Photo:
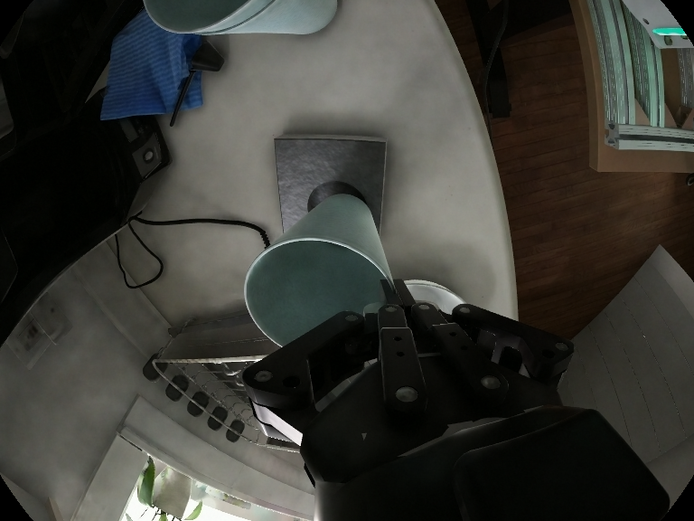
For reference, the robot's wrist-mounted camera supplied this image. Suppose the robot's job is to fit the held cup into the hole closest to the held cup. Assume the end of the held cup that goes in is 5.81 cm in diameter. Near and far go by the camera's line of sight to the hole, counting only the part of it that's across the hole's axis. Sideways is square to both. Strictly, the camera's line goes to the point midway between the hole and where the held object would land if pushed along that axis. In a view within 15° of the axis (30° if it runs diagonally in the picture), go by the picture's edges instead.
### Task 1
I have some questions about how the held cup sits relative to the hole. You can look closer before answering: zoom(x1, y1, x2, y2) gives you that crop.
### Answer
zoom(230, 160, 450, 380)
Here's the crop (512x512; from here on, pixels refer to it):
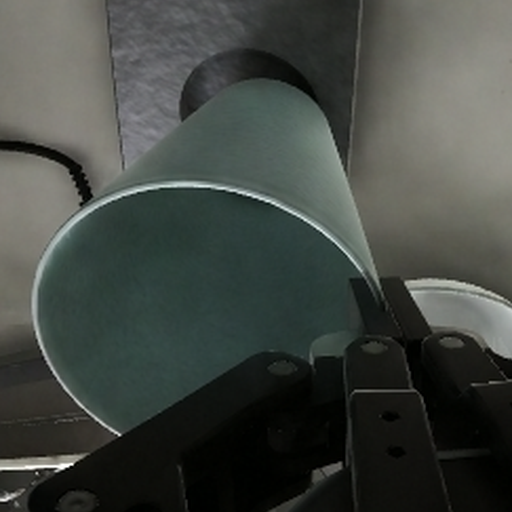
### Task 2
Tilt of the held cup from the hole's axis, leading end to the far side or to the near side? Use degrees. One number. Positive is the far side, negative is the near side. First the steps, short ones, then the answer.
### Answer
If it were straight, the held cup would be seen about 30° from end-on
It's seen about 23° from end-on
Its back end leans 30 - 23 = 7° to the near side, so its leading end points to the far side
So: 7
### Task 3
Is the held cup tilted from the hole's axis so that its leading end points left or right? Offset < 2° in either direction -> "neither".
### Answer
left
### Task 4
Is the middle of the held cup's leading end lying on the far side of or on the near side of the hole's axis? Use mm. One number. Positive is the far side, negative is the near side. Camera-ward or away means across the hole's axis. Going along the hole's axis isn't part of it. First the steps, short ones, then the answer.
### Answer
Leading end at (263, 142), hole at (248, 117)
Gap along the axis ≈ 5.0 mm
Pushed straight in, it lands at (266, 137)
Its miss has a component of 10.6 px to the far side
Scale that way ≈ 2.11 px/mm
Offset = 10.6 / 2.11 = 5.0 mm
So: 5.0
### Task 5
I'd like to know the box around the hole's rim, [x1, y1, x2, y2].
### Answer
[179, 48, 321, 179]
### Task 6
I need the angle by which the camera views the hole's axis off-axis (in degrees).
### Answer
28°
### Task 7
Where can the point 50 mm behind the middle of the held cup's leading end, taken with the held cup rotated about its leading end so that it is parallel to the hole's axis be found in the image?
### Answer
(234, 208)
